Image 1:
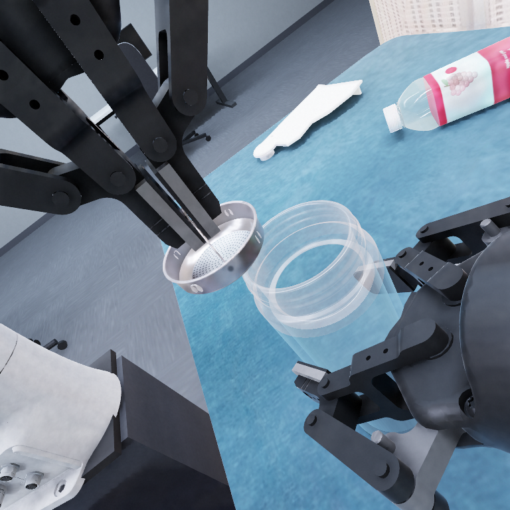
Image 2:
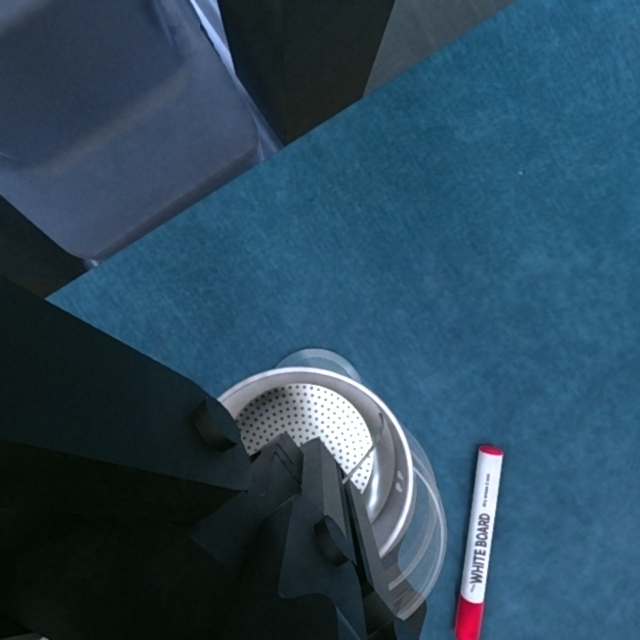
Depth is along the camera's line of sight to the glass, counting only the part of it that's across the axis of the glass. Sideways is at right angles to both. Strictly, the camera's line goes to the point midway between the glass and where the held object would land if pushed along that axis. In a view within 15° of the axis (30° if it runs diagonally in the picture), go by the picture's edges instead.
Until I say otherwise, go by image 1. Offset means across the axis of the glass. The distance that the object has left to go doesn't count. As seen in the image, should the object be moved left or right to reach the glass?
Right

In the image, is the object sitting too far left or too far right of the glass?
Left
